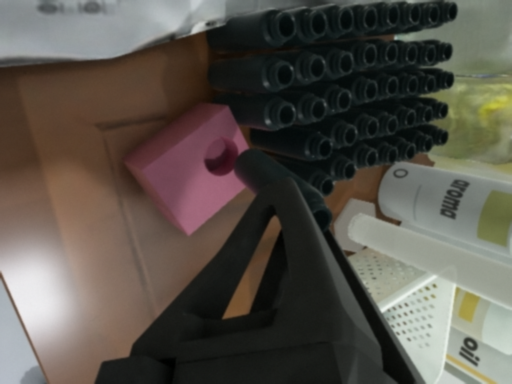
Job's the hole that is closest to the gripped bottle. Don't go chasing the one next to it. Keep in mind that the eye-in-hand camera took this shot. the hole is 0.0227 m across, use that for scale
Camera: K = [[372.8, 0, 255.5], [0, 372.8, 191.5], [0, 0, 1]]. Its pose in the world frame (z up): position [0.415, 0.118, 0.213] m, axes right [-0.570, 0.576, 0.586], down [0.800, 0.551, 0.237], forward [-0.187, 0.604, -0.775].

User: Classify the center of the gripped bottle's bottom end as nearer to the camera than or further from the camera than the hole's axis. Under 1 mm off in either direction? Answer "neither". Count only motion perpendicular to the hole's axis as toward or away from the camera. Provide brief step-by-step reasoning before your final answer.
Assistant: Leading end at (250, 165), hole at (221, 156)
Gap along the axis ≈ 28.4 mm
Pushed straight in, it lands at (221, 156)
Its miss has a component of 0.1 px nearer to the camera
Scale that way ≈ 1.5 px/mm
Offset = 0.1 / 1.5 = 0.1 mm
So: neither

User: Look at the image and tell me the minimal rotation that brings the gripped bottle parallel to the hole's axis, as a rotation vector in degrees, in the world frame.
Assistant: [-3, -13, 0]

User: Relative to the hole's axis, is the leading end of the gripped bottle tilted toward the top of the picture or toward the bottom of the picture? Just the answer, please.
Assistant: up

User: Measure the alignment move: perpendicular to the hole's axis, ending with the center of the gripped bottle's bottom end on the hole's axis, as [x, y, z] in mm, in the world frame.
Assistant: [-0.1, 0.0, 0.0]

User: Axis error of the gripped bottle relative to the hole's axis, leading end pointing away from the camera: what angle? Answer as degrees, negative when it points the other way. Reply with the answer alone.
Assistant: 8

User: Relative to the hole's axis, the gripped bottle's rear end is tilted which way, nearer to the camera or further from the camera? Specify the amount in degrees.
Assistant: nearer, 8 deg

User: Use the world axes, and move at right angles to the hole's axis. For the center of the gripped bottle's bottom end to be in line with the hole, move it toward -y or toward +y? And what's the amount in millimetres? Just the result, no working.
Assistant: 0.0 mm
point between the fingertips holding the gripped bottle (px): (290, 197)
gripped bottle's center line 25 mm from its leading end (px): (272, 183)
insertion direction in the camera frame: [-0.59, -0.24, 0.77]
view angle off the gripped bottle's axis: 31 deg
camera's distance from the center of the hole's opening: 21.3 cm
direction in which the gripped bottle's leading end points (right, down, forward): [-0.40, -0.38, 0.83]
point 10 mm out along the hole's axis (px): (231, 159)
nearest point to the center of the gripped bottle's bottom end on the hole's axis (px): (250, 165)
